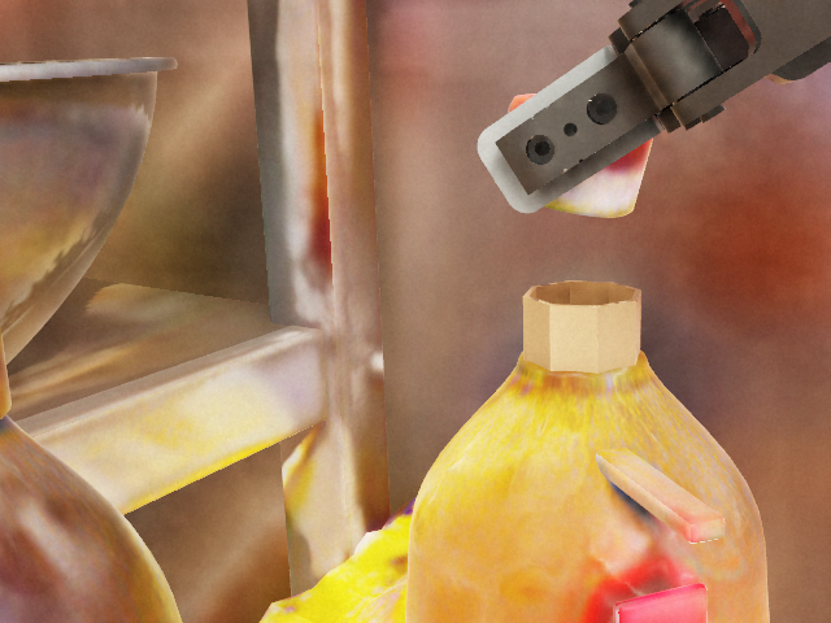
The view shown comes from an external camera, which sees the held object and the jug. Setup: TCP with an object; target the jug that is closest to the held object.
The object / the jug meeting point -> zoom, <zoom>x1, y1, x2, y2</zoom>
<zoom>400, 80, 690, 370</zoom>
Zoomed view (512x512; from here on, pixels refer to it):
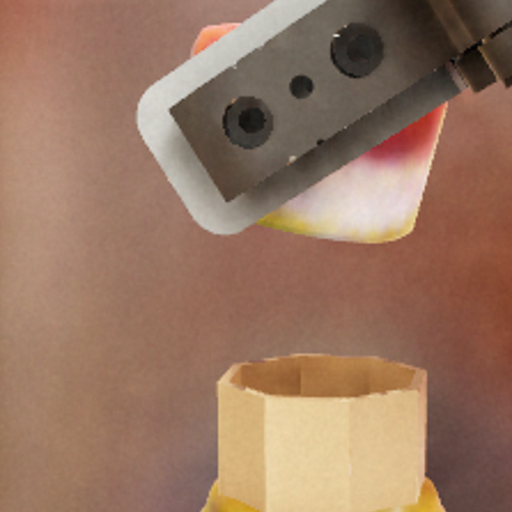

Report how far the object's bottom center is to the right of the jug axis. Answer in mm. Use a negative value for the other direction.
-5.1

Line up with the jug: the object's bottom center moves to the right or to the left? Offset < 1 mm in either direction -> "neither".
Right

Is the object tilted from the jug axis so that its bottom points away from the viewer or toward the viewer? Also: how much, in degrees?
4° away

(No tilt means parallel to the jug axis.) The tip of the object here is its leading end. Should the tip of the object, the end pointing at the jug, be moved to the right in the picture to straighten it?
Yes

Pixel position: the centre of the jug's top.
(322, 375)

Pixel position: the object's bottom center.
(286, 204)

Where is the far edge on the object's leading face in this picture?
(288, 180)

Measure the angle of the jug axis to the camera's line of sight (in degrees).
76

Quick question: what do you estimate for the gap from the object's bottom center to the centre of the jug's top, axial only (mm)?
24.5

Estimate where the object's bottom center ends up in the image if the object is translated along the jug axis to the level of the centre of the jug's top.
(286, 373)
